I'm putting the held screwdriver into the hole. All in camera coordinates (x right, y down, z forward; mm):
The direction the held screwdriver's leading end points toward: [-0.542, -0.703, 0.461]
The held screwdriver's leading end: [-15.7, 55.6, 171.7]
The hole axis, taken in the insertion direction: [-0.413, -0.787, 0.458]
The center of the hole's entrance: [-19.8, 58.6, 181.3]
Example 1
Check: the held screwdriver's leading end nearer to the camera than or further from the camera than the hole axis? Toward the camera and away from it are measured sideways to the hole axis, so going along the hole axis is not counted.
Nearer

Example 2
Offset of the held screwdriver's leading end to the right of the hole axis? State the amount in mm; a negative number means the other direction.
2.9

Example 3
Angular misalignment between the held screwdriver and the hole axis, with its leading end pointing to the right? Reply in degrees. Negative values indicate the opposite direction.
-8.4
